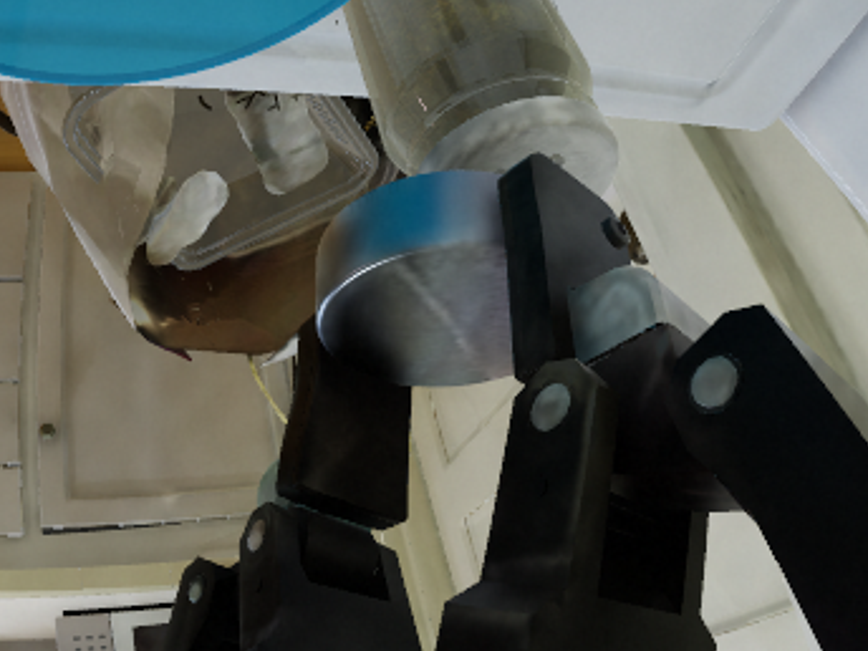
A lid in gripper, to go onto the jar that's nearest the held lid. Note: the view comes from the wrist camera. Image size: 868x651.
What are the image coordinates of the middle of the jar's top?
(523, 193)
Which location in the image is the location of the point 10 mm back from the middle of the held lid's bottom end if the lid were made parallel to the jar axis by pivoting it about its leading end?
(464, 307)
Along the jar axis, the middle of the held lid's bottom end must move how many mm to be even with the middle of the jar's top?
7.9 mm
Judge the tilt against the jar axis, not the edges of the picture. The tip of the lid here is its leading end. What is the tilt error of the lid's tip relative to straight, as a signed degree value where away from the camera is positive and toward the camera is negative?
+8°
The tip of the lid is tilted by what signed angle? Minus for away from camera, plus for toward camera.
-8°
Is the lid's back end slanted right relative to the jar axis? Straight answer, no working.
No
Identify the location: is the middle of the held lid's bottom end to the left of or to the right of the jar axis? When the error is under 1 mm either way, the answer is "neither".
Left
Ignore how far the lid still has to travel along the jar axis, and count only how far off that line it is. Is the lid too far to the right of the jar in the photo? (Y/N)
N
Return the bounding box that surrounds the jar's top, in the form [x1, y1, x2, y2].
[419, 120, 622, 253]
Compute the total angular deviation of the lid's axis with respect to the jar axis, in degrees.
12 deg
